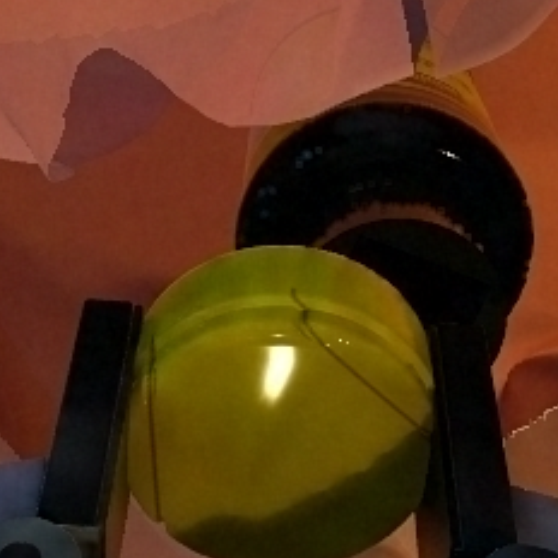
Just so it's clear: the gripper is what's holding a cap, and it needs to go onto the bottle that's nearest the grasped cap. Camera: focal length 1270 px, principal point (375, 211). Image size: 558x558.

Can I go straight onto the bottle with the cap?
Not yet. Tilt the cap's tail end 7.1° towards the camera, pivoting on its leading end. Shift the cap 16.3 mm right and 1.6 mm away from the camera. Then slide it straight on.
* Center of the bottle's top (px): (396, 321)
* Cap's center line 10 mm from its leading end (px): (280, 421)
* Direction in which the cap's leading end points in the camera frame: [-0.04, -0.48, 0.88]
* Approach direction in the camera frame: [-0.05, -0.37, 0.93]
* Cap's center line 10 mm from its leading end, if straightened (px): (281, 412)
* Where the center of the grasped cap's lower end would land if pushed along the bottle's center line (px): (284, 319)
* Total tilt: 7.2°
